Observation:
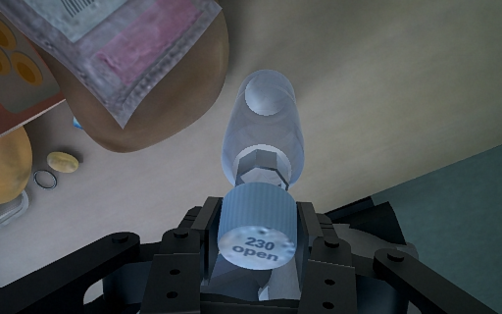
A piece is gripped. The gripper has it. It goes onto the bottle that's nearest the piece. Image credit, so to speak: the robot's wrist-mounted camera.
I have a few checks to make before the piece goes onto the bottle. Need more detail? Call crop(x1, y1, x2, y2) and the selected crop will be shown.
crop(160, 120, 310, 270)
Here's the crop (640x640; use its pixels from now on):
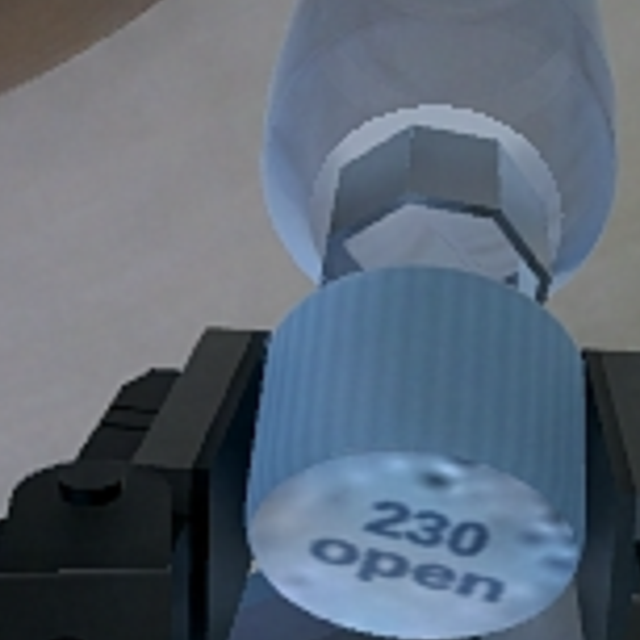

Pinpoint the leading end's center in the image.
(424, 372)

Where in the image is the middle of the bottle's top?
(431, 298)

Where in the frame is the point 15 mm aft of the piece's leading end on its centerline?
(416, 489)

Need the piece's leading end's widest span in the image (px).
320

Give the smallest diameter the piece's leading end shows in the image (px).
208

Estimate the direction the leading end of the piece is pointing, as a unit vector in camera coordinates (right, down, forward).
[0.07, -0.66, 0.75]

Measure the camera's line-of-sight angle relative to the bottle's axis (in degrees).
32

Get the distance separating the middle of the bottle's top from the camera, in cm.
17.5 cm

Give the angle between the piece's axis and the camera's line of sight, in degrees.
50

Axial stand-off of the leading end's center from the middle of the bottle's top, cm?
1.81 cm

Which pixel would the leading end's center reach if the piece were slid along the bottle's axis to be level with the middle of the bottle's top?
(430, 283)

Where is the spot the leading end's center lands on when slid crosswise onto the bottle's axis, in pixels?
(426, 387)

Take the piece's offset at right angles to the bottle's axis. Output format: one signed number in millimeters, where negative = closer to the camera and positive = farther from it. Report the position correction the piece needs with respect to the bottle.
2.0

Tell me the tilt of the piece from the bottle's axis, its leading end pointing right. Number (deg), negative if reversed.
0

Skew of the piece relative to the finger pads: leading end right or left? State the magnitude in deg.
0 deg

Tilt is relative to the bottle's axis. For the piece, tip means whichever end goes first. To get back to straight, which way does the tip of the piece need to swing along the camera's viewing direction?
Away from the camera

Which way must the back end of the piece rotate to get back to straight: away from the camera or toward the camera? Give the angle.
Toward the camera, 15°
